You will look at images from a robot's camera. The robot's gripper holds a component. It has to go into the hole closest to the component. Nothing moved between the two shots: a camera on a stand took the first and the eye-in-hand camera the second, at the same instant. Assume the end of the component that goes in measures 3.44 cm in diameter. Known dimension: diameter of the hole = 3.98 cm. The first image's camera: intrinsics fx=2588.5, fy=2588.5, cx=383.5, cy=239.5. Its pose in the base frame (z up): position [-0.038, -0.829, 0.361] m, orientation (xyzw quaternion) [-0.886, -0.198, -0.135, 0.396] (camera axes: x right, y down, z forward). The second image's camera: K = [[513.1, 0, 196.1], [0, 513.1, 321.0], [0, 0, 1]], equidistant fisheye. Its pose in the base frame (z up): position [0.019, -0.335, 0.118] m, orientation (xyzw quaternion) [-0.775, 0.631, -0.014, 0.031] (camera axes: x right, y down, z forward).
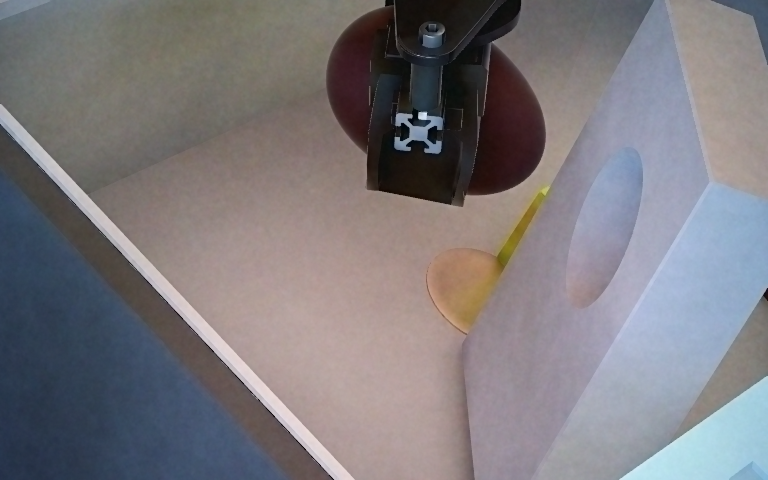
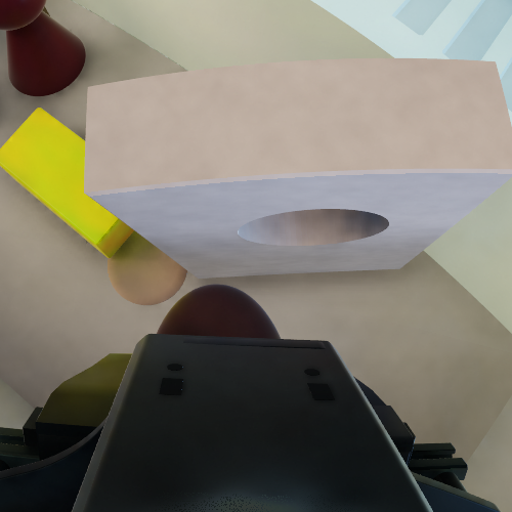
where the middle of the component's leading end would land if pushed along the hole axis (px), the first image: (581, 180)
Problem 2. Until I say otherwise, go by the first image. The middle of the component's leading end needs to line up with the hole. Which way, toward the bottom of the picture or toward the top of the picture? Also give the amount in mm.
down, 9 mm
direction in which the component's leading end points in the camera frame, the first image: [0.78, 0.46, 0.41]
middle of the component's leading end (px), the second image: (214, 287)
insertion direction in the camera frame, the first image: [0.92, 0.30, 0.26]
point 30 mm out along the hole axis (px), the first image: (487, 188)
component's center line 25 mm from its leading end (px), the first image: (453, 113)
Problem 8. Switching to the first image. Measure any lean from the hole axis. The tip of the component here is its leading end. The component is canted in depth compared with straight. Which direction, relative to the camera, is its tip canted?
Away from the camera
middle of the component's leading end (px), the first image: (532, 163)
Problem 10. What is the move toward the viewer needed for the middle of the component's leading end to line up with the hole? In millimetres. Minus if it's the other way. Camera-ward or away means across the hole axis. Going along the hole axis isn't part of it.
27
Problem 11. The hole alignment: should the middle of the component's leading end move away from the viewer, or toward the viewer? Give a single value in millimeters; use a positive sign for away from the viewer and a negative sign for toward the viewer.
-27
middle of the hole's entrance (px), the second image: (313, 229)
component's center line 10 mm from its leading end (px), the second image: (216, 322)
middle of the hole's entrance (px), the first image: (603, 227)
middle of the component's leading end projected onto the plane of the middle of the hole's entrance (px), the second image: (213, 240)
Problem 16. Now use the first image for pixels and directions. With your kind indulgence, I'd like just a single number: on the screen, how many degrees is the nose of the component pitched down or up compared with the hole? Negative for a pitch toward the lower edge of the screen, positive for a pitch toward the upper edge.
-12°
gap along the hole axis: 13 mm
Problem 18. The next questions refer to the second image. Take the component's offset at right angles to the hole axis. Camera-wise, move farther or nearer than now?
Nearer
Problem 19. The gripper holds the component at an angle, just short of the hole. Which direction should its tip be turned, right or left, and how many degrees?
Right, 2 degrees
